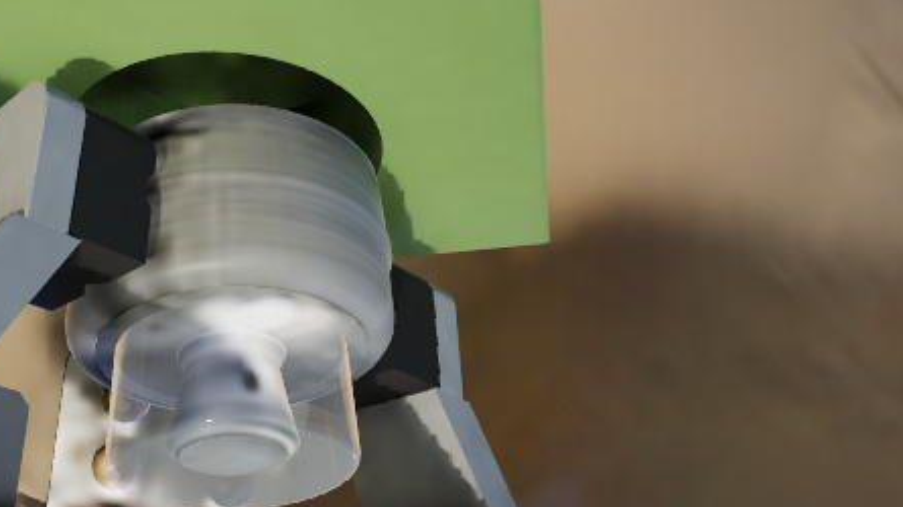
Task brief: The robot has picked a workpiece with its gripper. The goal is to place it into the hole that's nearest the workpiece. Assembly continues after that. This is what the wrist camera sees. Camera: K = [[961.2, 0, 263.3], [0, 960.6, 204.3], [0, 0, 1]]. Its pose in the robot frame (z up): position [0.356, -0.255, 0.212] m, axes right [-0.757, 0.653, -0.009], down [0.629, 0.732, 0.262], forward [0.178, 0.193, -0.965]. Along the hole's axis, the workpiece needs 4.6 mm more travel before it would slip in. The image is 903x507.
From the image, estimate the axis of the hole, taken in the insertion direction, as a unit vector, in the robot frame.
[-0.47, -0.50, -0.73]

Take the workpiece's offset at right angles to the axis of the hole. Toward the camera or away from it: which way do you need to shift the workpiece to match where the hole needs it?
Toward

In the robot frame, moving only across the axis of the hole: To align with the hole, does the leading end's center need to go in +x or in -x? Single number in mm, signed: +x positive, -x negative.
-1.1

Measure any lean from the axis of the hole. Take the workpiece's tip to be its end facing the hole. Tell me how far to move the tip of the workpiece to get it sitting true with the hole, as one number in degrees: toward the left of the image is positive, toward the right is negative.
-4°

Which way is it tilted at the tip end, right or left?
left

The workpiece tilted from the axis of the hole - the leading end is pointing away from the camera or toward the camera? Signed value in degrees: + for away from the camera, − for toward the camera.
4

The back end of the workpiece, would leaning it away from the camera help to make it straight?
Yes

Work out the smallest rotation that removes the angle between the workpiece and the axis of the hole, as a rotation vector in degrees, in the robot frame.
[-1, 5, -3]
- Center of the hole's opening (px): (224, 154)
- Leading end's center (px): (229, 198)
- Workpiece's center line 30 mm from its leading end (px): (234, 409)
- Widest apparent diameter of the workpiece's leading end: 299 px
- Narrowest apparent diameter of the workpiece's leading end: 175 px
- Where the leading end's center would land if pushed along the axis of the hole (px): (230, 169)
